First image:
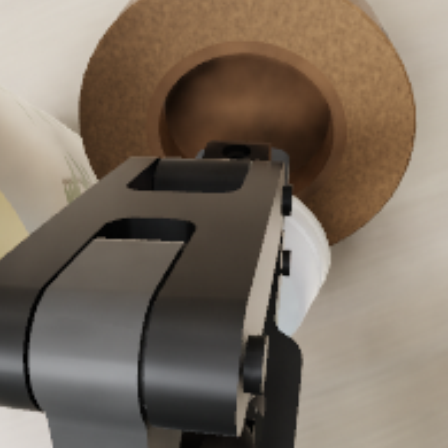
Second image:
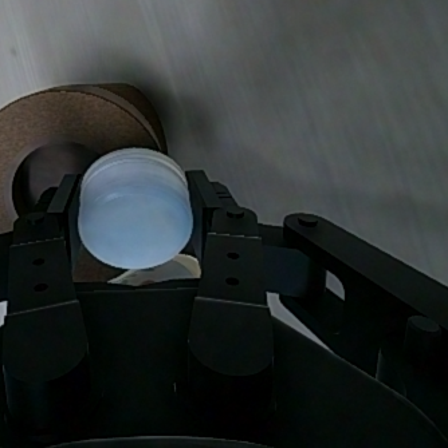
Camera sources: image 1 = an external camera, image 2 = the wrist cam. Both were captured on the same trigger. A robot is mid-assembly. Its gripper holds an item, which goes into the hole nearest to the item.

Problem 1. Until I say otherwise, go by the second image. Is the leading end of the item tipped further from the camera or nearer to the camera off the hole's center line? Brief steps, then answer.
Leading end at (134, 193)
20 mm back along its center line: (135, 229)
If it were straight, that would be at (134, 212)
The difference has a component of 17.9 px further from the camera
At about 2.83 px/mm, that's 17.9 / 2.83 = 6.3 mm
Its rear end leans asin(6.3 / 20) = 18° that way, so its leading end points nearer to the camera
=> nearer

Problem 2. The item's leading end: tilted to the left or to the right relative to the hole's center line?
left

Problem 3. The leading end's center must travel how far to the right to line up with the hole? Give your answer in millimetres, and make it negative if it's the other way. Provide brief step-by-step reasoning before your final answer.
Leading end at (134, 193), hole at (65, 193)
Gap along the axis ≈ 8.4 mm
Pushed straight in, it lands at (134, 186)
Its miss has a component of 64.8 px to the right
Scale that way ≈ 2.48 px/mm
Offset = 64.8 / 2.48 = 26.1 mm
=> -26.1

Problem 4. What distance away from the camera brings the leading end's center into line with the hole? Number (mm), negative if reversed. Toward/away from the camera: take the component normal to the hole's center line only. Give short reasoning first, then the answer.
The second image: leading end at (134, 193), hole at (65, 193)
The first image: leading end at (255, 243), hole at (246, 134)
Let g be the gap along the axis, d the offset away from the second image's camera, and s the offset to the right in the second image
s ≈ 26.2 mm
In the second image it looks -11.7 mm out along the axis: 0.35 g + 0.91 d - 0.21 s = -11.7
In the first image it looks 28.4 mm out along the axis: 0.47 g - 0.17 d + 0.87 s = 28.4
Solving: g = 8.3 mm, d = -10.0 mm
=> 10.0
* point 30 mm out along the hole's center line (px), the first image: (241, 202)
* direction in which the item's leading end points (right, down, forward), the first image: [0.45, -0.71, 0.54]
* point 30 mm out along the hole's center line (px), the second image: (50, 222)
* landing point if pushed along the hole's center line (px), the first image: (256, 224)

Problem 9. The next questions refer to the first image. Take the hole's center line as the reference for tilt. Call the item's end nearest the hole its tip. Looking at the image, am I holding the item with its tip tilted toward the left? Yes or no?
No
